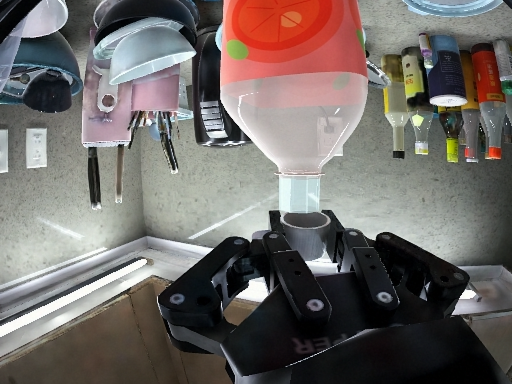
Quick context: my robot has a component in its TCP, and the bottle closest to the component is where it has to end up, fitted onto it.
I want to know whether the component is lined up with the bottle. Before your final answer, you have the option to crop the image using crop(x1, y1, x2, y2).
crop(270, 180, 370, 280)
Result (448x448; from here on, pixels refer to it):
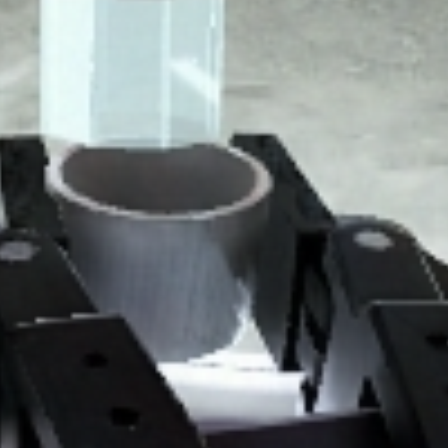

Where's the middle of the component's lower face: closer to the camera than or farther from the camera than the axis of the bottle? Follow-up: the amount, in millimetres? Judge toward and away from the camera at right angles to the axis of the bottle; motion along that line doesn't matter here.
Unclear from this view: probably between 11.0 mm closer and 3.0 mm farther. A closer look or another angle would help.

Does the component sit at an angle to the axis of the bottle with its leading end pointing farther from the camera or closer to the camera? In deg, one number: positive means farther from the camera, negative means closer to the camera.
-9

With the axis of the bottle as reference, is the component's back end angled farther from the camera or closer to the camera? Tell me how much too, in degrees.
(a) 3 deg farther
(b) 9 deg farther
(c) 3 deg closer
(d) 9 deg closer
b

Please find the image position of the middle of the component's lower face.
[159, 171]

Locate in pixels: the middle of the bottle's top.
[130, 128]

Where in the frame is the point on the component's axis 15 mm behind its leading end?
[151, 265]

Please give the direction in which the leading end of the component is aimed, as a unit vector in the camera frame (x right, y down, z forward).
[-0.01, -0.96, -0.29]

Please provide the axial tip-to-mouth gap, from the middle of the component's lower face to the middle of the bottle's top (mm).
5.0

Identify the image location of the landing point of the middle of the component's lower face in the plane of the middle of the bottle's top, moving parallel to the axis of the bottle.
[160, 136]
